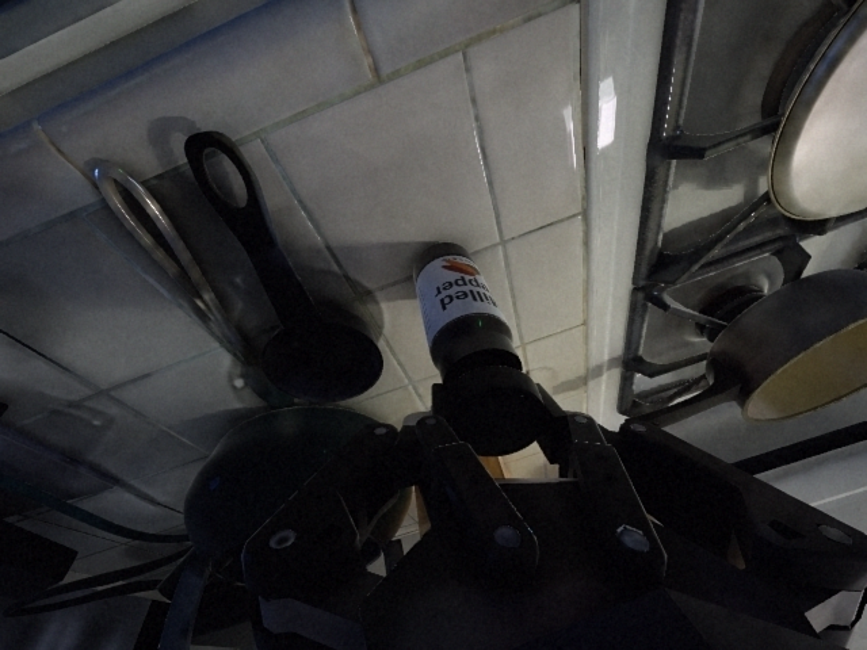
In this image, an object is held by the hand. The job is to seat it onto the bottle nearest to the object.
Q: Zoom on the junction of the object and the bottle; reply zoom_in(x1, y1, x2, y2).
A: zoom_in(410, 280, 570, 440)
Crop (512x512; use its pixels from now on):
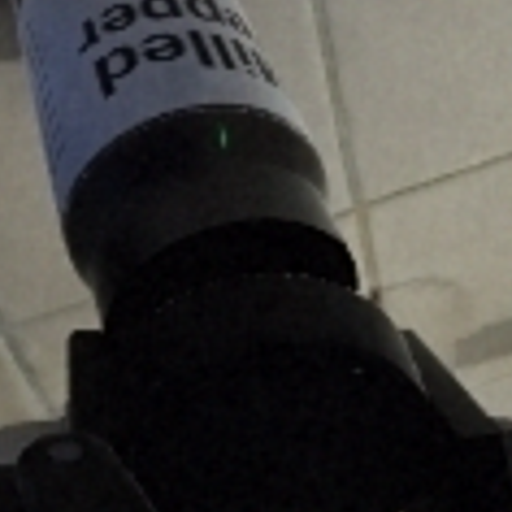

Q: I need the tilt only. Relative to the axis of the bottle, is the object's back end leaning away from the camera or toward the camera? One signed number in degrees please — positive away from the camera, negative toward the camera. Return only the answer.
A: -11

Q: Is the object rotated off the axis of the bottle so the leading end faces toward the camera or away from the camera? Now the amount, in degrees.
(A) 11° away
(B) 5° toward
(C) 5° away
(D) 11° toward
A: A

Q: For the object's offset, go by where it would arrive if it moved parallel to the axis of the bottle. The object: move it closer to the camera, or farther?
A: Closer

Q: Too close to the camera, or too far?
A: Too far.

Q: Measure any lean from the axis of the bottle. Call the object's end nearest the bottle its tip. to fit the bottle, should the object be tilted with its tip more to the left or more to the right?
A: left

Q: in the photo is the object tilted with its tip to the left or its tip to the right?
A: right

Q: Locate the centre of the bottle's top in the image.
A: (232,313)

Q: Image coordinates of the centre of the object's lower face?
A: (257,390)

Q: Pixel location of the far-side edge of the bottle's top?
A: (258,385)

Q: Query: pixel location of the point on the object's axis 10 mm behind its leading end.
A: (269,443)

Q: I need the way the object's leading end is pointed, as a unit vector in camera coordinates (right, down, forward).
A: [-0.01, -0.52, 0.85]

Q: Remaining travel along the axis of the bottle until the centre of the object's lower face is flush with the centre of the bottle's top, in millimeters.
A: 10.7 mm

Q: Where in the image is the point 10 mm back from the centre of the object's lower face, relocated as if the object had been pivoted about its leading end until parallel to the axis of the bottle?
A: (278,449)

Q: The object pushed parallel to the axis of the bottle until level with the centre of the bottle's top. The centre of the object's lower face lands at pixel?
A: (237,334)

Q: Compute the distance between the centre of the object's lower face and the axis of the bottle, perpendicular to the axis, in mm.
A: 5.2

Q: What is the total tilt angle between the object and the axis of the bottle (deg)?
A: 12
